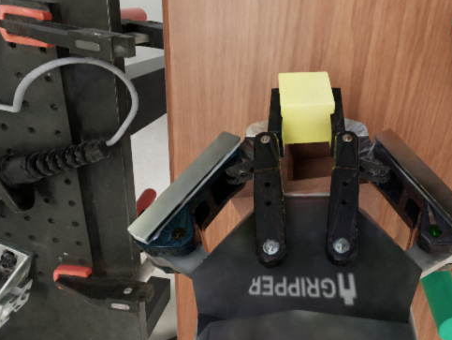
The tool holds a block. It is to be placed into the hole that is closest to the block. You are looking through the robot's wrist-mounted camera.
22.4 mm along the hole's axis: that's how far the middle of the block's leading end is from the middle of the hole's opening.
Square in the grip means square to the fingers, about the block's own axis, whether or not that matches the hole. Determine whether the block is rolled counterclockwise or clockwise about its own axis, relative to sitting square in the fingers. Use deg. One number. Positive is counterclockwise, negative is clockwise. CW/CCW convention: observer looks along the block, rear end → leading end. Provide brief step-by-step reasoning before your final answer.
Across its leading end, its midline runs from (281, 126) to (328, 124)
Square in the fingers, that would run from (281, 125) to (328, 126)
So it's rolled about 5° counterclockwise
Final answer: 5
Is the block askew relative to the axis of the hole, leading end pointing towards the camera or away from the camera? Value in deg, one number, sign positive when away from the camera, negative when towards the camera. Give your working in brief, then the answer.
If it were straight, the block would be seen about 50° from end-on
It's seen about 46° from end-on
Its rear end leans 50 - 46 = 4° towards the camera, so its leading end points away from the camera
Final answer: 4
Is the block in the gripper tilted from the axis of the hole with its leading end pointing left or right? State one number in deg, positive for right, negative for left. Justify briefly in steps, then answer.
Leading end at (305, 125)
20 mm back along its center line: (306, 100)
If it were straight, that would be at (299, 99)
The difference has a component of 6.6 px right
At about 1.76 px/mm, that's 6.6 / 1.76 = 3.8 mm
Its rear end leans asin(3.8 / 20) = 11° that way, so its leading end points left
Final answer: -11
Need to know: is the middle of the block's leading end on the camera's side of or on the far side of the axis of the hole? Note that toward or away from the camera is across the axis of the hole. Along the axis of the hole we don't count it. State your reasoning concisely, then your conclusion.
Leading end at (305, 125), hole at (311, 158)
Gap along the axis ≈ 22.4 mm
Pushed straight in, it lands at (311, 151)
Its miss has a component of 7.7 px away from the camera
Scale that way ≈ 1.1 px/mm
Offset = 7.7 / 1.1 = 7.0 mm
Final answer: far side
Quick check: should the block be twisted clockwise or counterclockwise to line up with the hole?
clockwise
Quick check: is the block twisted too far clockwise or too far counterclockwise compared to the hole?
counterclockwise
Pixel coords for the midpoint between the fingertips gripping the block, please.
(306, 99)
